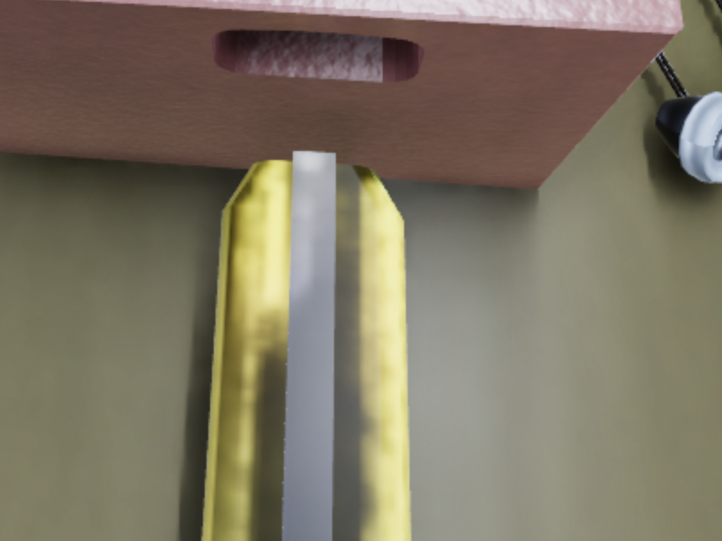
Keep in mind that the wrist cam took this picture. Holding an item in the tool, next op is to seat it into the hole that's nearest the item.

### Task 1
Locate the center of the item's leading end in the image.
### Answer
[312, 166]
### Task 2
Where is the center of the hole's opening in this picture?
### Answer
[316, 56]
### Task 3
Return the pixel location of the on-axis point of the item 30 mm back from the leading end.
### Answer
[306, 486]
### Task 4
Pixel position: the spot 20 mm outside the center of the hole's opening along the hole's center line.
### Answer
[309, 257]
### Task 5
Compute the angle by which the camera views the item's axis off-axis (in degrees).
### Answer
75°
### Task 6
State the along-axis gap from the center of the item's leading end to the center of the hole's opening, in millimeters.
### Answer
9.0 mm
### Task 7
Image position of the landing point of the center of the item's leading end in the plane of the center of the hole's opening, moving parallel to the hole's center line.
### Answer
[315, 86]
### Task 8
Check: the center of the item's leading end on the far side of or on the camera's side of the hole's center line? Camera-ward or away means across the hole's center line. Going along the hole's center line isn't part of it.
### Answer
far side
